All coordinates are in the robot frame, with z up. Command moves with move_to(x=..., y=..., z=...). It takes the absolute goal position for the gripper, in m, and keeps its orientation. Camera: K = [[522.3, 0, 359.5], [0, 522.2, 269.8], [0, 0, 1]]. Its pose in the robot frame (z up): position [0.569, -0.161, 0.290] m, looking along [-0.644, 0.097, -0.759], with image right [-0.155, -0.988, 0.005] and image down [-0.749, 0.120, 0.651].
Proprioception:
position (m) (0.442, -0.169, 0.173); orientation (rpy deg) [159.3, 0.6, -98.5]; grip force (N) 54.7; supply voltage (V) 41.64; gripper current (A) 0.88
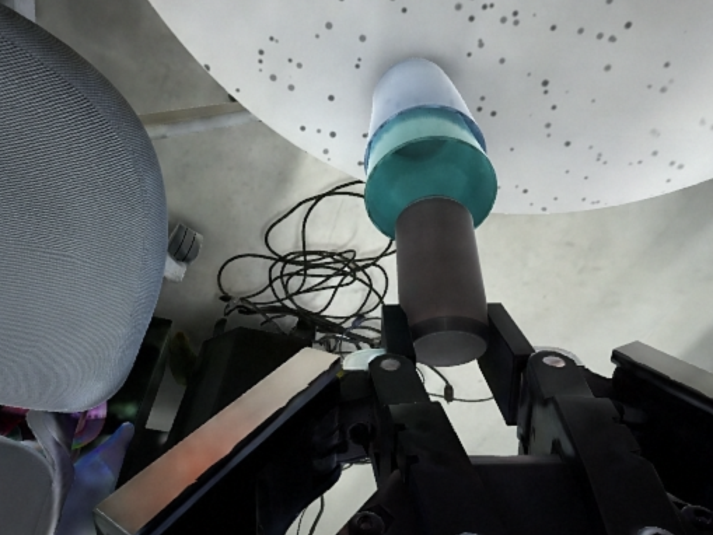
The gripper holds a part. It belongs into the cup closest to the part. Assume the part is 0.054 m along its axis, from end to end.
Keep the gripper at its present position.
move_to(x=0.442, y=-0.169, z=0.173)
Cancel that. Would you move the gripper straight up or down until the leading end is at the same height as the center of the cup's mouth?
move_to(x=0.442, y=-0.169, z=0.169)
